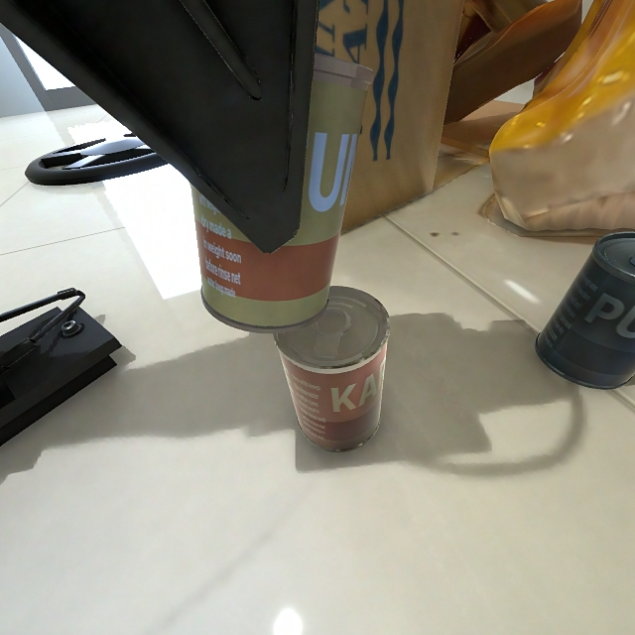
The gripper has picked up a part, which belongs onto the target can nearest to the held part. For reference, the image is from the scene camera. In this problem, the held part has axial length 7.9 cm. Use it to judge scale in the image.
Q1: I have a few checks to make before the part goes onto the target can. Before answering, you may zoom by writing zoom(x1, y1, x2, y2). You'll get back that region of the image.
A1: zoom(120, 150, 480, 510)
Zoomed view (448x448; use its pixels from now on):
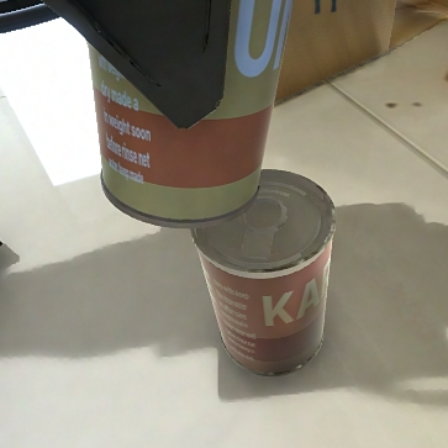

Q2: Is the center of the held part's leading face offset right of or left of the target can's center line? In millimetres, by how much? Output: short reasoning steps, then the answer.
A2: Leading end at (183,178), target can at (261,212)
Gap along the axis ≈ 16.0 mm
Pushed straight on, it lands at (191,211)
Its miss has a component of 68.5 px left
Scale that way ≈ 2.68 px/mm
Offset = 68.5 / 2.68 = 25.6 mm
Answer: 25.6 mm left

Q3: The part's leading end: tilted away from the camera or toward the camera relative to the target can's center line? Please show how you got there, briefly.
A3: Leading end at (183,178)
10 mm back along its center line: (184,153)
If it were straight, that would be at (177,154)
The difference has a component of 0.9 px away from the camera
At about 1.69 px/mm, that's 0.9 / 1.69 = 0.5 mm
Its tail end leans asin(0.5 / 10) = 3° that way, so its leading end points toward the camera
Answer: Toward

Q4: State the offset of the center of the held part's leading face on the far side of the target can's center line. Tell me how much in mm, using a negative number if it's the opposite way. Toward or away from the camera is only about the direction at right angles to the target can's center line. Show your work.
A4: Leading end at (183,178), target can at (261,212)
Gap along the axis ≈ 16.0 mm
Pushed straight on, it lands at (191,211)
Its miss has a component of 13.4 px away from the camera
Scale that way ≈ 1.83 px/mm
Offset = 13.4 / 1.83 = 7.3 mm
Answer: 7.3
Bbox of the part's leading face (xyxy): [101, 140, 258, 229]
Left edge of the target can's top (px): (189,225)
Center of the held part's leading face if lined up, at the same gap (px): (259,178)
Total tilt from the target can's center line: 14°
